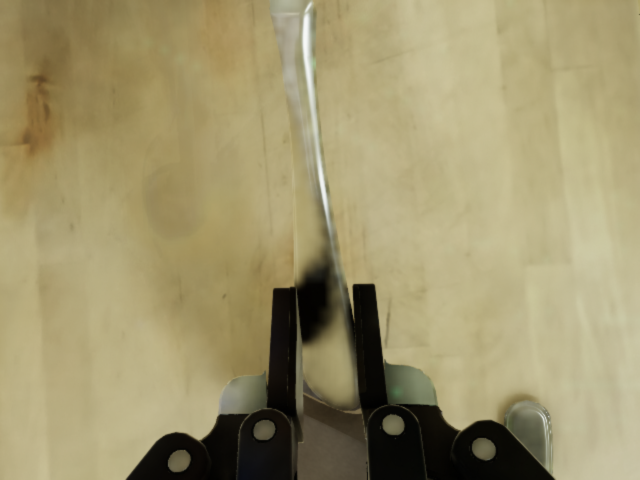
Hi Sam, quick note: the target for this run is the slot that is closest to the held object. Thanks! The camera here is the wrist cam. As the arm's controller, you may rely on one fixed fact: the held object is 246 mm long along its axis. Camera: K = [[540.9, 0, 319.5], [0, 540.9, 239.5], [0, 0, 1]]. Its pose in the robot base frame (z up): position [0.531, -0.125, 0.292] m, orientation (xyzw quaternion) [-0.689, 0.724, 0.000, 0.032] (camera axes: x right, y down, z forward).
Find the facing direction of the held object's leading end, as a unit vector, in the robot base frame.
[-0.83, -0.02, -0.56]

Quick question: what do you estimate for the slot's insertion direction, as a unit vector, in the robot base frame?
[-0.94, -0.04, -0.34]

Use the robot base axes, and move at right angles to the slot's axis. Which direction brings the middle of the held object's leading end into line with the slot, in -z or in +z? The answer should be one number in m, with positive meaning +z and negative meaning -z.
-0.011

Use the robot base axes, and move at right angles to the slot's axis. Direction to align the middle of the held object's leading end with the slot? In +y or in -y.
+y

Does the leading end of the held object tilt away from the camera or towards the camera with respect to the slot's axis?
Away

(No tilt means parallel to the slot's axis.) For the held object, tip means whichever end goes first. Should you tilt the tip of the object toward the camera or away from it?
toward

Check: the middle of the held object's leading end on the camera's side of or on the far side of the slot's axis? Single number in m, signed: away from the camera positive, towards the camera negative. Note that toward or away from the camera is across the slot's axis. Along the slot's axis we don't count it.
-0.011

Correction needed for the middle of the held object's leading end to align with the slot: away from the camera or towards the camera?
Away

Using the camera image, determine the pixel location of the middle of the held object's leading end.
x=332, y=402

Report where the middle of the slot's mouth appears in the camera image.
x=329, y=393

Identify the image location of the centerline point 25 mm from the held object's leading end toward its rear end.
x=326, y=343

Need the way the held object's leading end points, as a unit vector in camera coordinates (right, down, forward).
[0.09, 0.85, 0.52]

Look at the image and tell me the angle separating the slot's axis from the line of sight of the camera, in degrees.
57

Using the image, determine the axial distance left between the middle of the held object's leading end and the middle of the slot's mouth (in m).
0.004

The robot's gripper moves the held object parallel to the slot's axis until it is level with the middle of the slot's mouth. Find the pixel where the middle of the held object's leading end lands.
x=334, y=413

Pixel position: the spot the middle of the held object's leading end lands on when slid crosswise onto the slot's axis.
x=328, y=382
